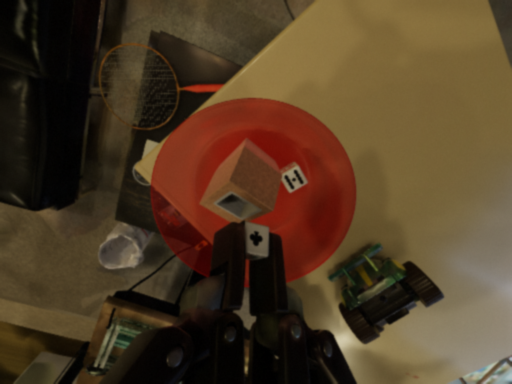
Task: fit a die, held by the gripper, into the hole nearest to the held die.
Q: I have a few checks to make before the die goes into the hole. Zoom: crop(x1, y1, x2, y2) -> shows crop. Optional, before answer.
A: crop(190, 160, 310, 280)
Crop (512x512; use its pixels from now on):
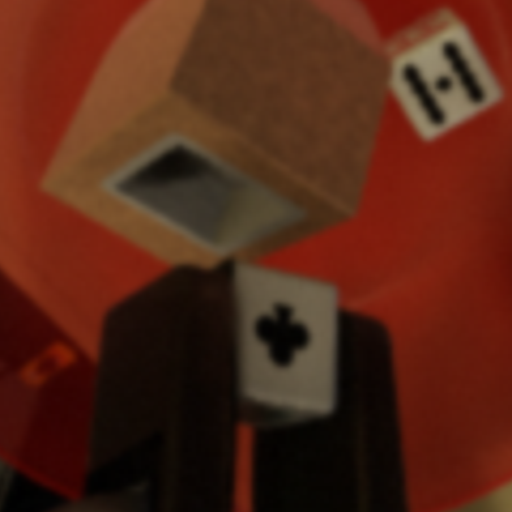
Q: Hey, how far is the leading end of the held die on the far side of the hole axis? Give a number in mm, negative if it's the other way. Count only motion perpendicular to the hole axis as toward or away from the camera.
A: 2.3
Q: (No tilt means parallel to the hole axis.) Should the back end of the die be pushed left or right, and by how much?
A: Left, 12°
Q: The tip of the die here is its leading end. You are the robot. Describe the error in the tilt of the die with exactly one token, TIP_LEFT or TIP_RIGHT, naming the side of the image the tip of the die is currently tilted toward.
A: TIP_LEFT
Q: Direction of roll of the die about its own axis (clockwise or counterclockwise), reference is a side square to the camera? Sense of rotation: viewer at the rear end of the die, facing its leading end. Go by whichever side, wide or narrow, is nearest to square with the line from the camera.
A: Clockwise
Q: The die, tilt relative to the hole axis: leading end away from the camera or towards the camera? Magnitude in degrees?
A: Towards, 8°
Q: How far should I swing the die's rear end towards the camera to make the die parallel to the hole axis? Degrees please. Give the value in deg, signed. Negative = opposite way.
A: 8
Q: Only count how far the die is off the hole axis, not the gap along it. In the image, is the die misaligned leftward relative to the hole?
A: No
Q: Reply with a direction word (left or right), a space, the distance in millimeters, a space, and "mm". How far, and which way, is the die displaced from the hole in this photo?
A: right 10.0 mm
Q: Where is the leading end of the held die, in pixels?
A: [253, 283]
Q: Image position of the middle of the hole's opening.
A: [200, 199]
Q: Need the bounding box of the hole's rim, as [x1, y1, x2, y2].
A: [113, 140, 291, 249]
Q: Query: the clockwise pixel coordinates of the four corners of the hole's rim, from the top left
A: [113, 186], [182, 140], [291, 212], [215, 249]
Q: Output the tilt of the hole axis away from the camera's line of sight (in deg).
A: 60°
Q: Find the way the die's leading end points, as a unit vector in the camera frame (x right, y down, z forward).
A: [0.07, -0.89, 0.45]
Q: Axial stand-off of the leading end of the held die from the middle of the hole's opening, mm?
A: 7.8 mm
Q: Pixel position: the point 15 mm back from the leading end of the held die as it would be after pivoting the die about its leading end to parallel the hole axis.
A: [218, 394]
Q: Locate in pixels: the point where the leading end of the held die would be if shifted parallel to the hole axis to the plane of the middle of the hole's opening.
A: [269, 232]
